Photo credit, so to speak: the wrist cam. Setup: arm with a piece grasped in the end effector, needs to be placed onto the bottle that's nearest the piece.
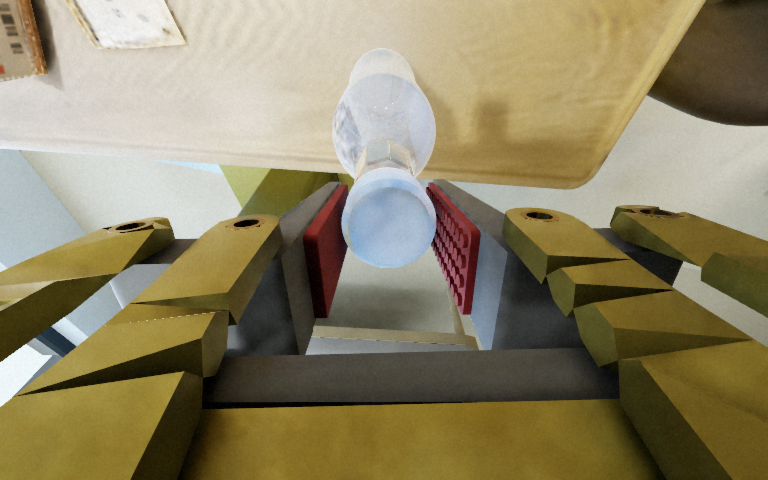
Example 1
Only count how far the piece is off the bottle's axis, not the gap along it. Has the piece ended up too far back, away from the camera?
Yes

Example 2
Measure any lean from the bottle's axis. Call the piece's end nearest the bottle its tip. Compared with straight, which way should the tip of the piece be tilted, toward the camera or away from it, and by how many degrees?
Toward the camera, 17°

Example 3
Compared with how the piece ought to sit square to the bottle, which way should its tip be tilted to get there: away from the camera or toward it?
Toward it
